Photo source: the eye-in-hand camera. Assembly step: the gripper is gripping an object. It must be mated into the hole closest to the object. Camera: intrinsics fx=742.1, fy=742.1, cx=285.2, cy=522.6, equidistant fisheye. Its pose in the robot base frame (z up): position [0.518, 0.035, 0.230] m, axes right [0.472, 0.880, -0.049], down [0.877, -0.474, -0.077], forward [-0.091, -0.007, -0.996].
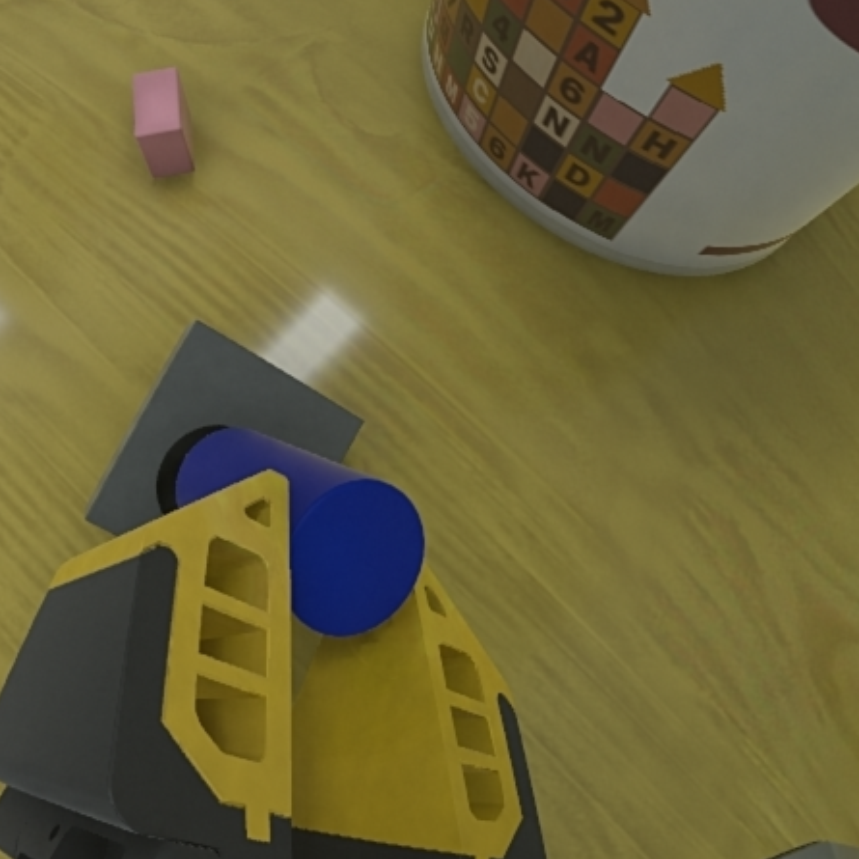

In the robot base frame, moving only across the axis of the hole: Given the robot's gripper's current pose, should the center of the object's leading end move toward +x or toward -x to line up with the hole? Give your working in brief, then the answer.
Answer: Move to the right ≈ -1.1 mm, along [0.40, 0.87, -0.29]
Move toward the bottom of the picture ≈ 1.6 mm, along [0.85, -0.47, -0.24]
x: -1.1 × 0.4 + 1.6 × 0.85 = 0.9 mm
Final answer: +x
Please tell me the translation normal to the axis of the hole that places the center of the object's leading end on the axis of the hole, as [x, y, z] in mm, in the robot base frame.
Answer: [0.9, -1.7, -0.1]
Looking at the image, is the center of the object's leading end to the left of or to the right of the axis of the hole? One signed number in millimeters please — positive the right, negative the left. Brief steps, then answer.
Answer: Leading end at (231, 486), hole at (217, 486)
Gap along the axis ≈ 13.6 mm
Pushed straight in, it lands at (221, 480)
Its miss has a component of 4.4 px to the right
Scale that way ≈ 3.87 px/mm
Offset = 4.4 / 3.87 = 1.1 mm
Final answer: 1.1
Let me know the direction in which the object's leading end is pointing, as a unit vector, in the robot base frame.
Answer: [-0.52, -0.27, -0.81]
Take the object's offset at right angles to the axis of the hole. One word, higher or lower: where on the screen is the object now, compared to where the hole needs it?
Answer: higher
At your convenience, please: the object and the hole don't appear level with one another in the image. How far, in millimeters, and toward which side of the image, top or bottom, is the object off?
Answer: Toward the top, 1.6 mm
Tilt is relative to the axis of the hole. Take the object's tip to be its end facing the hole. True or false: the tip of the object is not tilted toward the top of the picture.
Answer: False
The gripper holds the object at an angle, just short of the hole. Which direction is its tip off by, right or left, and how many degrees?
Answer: Left, 11 degrees
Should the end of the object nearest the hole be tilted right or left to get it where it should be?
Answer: right
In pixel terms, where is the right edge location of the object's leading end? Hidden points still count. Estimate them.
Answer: (285, 481)
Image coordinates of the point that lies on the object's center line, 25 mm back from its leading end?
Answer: (276, 512)
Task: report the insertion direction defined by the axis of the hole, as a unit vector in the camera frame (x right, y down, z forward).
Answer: [-0.25, -0.16, 0.95]
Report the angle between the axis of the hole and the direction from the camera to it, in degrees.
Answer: 11°
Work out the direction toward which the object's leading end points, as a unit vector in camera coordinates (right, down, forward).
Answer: [-0.44, -0.26, 0.86]
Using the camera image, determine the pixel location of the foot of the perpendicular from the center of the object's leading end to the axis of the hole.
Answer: (227, 493)
